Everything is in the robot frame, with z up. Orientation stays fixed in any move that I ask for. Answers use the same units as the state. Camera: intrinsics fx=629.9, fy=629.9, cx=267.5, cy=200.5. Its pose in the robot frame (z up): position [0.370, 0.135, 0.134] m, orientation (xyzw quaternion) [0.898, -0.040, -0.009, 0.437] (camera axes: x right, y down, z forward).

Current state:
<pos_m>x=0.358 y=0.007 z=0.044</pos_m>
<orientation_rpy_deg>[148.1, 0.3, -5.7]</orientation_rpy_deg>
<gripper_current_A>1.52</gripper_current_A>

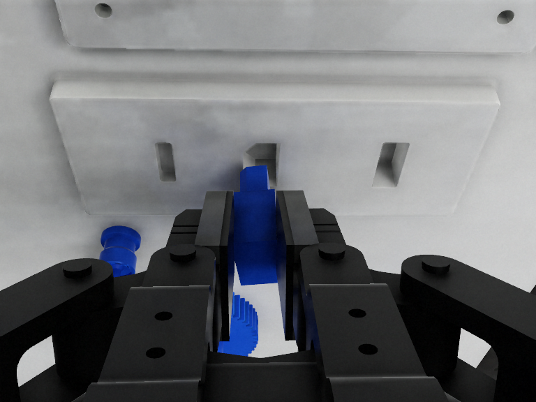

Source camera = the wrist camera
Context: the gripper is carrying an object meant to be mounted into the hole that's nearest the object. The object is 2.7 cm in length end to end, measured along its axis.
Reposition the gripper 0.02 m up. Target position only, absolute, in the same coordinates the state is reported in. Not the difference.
x=0.358 y=0.007 z=0.064
